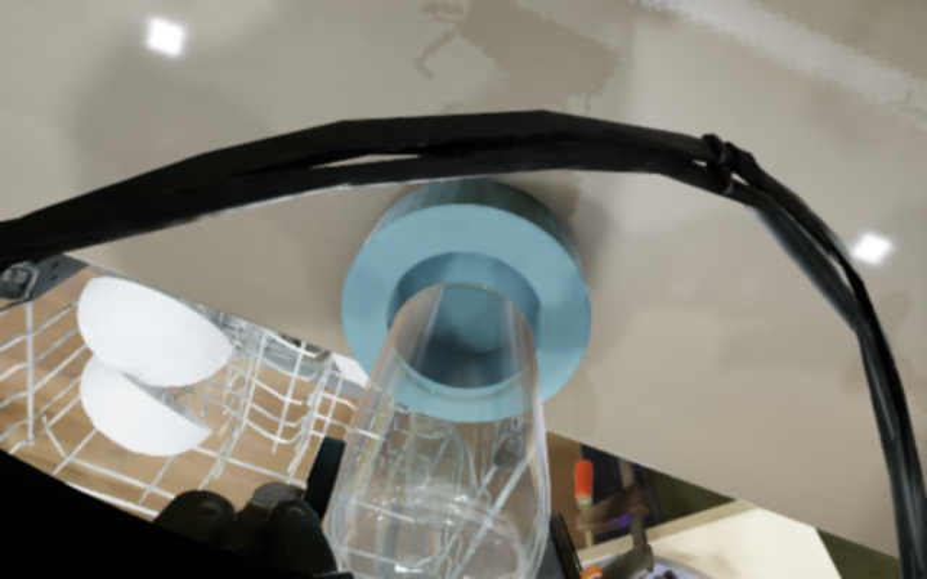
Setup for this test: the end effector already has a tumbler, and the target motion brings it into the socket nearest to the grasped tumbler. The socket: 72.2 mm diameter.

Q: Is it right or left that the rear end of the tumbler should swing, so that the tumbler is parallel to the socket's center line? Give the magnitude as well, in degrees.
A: Left, 0.5°

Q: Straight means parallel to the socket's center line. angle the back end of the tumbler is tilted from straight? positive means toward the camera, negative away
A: -2.9°

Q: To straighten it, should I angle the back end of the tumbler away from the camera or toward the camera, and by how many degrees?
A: Toward the camera, 2.9 degrees

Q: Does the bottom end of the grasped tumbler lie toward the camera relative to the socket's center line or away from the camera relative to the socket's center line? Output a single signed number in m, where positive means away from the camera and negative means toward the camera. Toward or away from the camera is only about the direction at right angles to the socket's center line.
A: 0.0082

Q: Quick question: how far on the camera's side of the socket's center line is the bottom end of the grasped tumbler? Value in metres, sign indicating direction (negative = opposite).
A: -0.0082

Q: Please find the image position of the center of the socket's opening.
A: (464, 324)

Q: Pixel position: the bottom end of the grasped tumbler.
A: (462, 343)

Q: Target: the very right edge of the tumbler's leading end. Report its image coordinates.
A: (532, 354)

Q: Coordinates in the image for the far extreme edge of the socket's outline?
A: (454, 387)

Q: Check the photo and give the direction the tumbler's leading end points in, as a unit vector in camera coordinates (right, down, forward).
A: [0.08, -0.49, 0.87]

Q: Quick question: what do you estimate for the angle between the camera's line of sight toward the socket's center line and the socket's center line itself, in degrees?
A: 30.5°

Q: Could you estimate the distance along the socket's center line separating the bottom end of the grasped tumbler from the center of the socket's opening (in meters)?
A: 0.0036 m

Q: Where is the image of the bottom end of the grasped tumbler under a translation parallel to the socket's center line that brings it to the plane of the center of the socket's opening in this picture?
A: (462, 339)
